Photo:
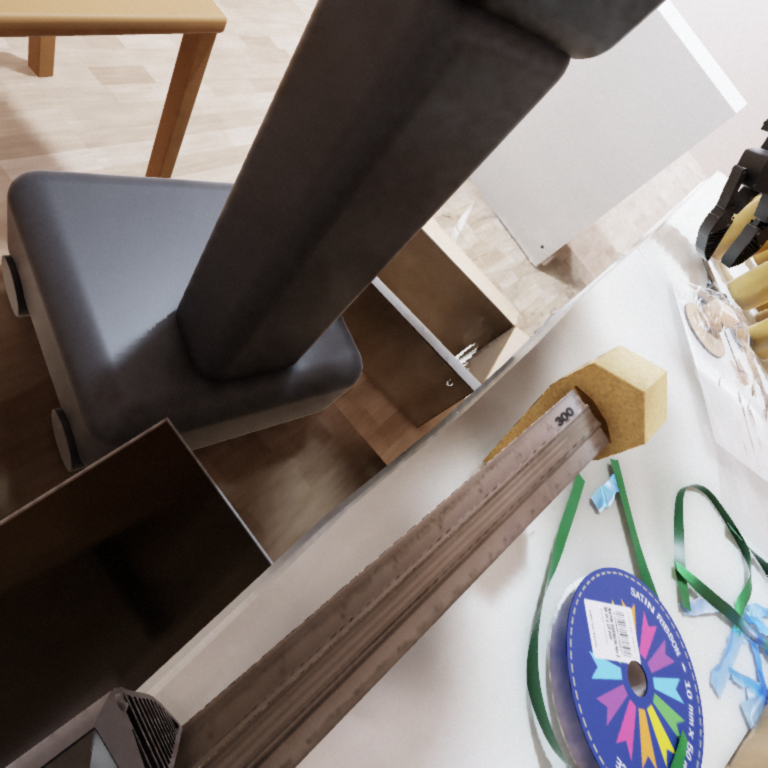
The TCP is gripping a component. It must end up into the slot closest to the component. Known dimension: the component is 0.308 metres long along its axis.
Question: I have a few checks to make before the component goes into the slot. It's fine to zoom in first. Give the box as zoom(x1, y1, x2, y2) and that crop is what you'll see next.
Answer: zoom(450, 370, 650, 570)
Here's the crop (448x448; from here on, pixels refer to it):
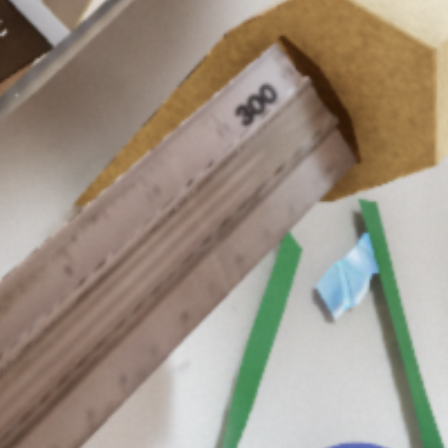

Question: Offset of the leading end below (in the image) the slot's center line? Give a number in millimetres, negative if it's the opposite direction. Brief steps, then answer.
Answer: Leading end at (318, 101), slot at (326, 96)
Gap along the axis ≈ 4.7 mm
Pushed straight in, it lands at (327, 94)
Its miss has a component of 2.0 px toward the top of the picture
Scale that way ≈ 4.02 px/mm
Offset = 2.0 / 4.02 = 0.5 mm
Answer: -0.5

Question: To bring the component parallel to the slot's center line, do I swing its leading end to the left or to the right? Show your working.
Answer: Leading end at (318, 101)
50 mm back along its center line: (190, 222)
If it were straight, that would be at (216, 186)
The difference has a component of 23.4 px to the left
At about 5.08 px/mm, that's 23.4 / 5.08 = 4.6 mm
Its tail end leans asin(4.6 / 50) = 5° that way, so its leading end points to the right
Answer: left

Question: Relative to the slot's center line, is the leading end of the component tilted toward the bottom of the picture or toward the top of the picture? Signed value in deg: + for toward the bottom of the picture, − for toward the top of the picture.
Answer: -13
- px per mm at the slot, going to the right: 4.6
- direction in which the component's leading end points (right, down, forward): [0.73, -0.46, 0.51]
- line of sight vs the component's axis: 43°
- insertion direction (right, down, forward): [0.68, -0.29, 0.67]
